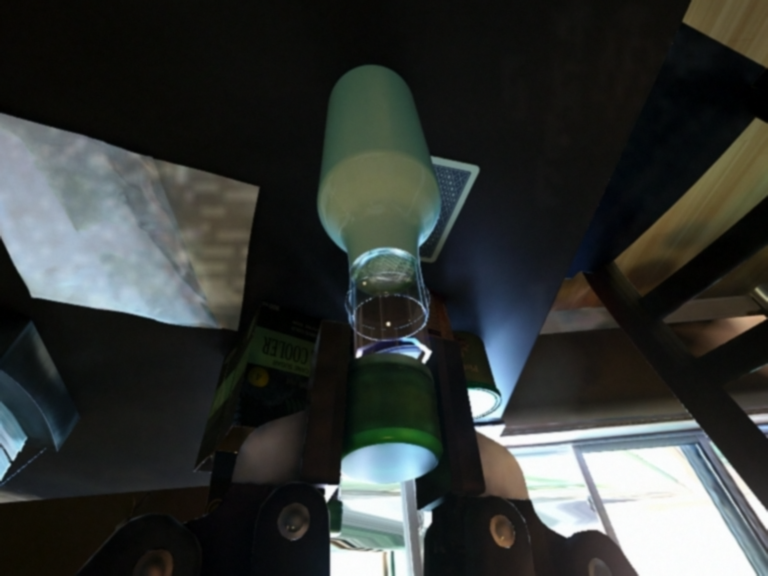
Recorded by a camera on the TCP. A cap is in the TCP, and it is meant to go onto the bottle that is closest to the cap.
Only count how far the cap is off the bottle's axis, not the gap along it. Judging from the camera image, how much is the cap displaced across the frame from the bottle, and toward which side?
2.9 mm toward the left
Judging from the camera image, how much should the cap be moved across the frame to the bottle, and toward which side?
2.9 mm toward the right
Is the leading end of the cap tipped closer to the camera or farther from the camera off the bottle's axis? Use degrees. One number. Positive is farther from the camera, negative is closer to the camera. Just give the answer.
+6
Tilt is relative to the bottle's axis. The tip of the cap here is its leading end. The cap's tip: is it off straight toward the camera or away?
Away, by 6°.
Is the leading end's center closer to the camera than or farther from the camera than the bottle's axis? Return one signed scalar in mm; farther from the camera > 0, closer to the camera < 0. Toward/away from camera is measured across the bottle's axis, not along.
+2.2
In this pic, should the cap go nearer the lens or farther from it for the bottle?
Nearer
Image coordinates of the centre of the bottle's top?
(392, 358)
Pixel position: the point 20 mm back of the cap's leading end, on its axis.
(387, 461)
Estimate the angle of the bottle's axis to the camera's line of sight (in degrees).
59°
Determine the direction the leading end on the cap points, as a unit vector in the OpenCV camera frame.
[-0.05, -0.66, 0.74]
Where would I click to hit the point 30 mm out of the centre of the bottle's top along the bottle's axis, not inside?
(403, 483)
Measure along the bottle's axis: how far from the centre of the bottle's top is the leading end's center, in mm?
5.5 mm
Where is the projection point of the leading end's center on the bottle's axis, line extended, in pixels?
(394, 377)
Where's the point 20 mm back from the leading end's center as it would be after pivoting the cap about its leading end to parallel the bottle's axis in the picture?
(388, 465)
